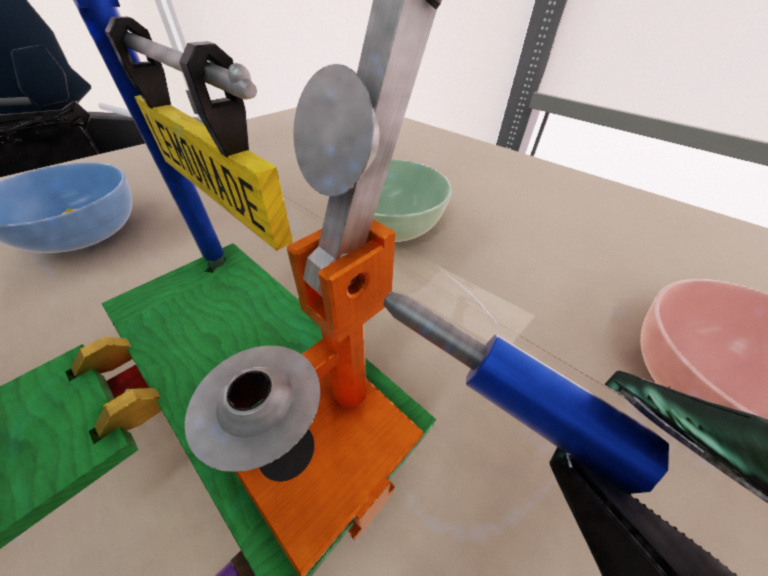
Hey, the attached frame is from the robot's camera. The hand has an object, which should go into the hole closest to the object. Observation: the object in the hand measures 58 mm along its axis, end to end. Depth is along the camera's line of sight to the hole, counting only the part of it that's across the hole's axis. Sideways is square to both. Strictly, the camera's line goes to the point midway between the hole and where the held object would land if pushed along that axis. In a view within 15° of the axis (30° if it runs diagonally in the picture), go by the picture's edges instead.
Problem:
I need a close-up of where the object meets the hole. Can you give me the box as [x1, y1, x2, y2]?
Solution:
[270, 150, 520, 400]
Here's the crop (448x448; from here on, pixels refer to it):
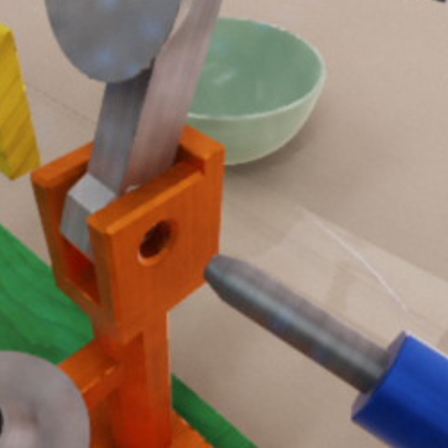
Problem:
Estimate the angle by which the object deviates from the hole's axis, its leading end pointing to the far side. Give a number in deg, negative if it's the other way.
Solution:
-14
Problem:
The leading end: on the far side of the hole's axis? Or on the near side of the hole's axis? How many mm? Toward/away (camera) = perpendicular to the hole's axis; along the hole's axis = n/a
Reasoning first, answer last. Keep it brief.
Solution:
Leading end at (209, 264), hole at (158, 242)
Gap along the axis ≈ 11.9 mm
Pushed straight in, it lands at (147, 219)
Its miss has a component of 22.2 px to the near side
Scale that way ≈ 3.76 px/mm
Offset = 22.2 / 3.76 = 5.9 mm
So: near side, 5.9 mm
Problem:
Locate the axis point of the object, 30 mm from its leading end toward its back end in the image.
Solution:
(420, 401)
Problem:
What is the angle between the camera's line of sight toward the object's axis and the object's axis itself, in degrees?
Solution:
78°
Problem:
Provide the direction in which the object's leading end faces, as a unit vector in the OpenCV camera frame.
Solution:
[-0.82, -0.52, 0.23]
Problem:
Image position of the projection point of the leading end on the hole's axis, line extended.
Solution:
(217, 285)
